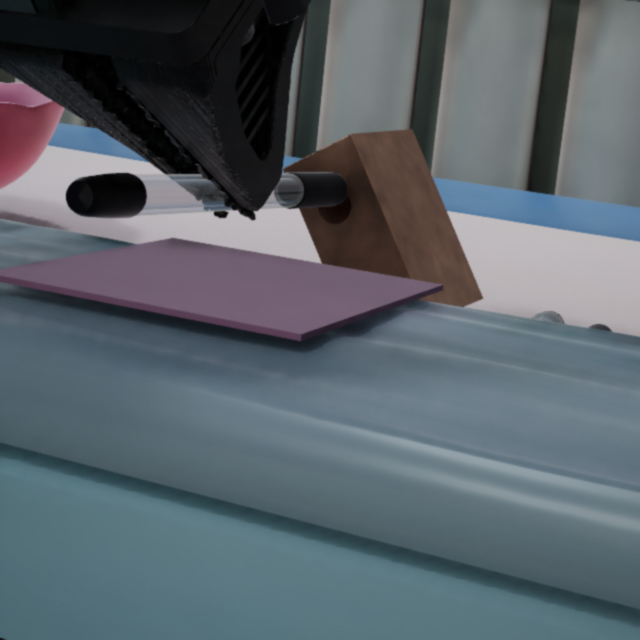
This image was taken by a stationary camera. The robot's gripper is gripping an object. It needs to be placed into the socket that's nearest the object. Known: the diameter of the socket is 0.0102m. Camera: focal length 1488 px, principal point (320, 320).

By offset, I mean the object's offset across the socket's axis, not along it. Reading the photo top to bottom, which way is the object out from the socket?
Toward the top
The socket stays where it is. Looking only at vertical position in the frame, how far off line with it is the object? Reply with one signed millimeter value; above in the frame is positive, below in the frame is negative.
+5 mm
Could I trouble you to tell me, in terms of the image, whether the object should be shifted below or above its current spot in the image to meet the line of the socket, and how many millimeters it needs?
Below, 5 mm
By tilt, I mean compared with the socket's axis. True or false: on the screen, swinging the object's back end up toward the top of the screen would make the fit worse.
True
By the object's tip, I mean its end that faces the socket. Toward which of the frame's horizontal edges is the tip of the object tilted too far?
Toward the bottom edge
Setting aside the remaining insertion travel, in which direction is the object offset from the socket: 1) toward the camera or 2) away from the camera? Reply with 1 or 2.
1
